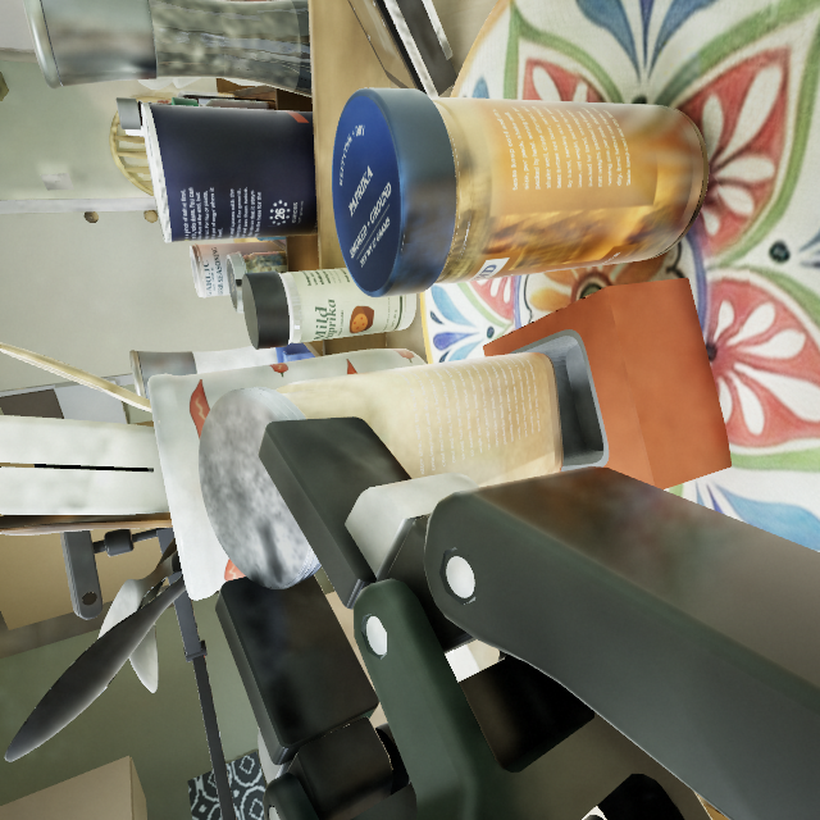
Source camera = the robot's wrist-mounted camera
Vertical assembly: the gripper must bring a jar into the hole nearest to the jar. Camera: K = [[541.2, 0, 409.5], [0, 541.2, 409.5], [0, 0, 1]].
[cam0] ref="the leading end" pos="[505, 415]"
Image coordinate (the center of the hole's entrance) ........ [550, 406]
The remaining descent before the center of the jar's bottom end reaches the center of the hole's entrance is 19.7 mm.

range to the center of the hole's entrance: 20.6 cm
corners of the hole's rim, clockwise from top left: [502, 360], [576, 330], [608, 463], [527, 468]
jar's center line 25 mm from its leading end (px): [465, 427]
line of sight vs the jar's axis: 32°
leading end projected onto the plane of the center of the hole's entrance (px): [549, 406]
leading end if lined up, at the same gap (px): [506, 415]
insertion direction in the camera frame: [0.89, -0.18, 0.41]
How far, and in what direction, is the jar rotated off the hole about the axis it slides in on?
10 degrees clockwise
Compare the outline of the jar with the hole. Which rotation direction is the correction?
Counterclockwise
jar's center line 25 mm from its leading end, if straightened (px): [444, 429]
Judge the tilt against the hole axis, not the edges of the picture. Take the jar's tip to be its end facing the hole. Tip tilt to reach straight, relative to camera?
24° toward the camera.
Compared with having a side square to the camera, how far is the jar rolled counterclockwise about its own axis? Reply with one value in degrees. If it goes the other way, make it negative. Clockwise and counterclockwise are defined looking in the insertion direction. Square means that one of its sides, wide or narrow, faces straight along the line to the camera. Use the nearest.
-13
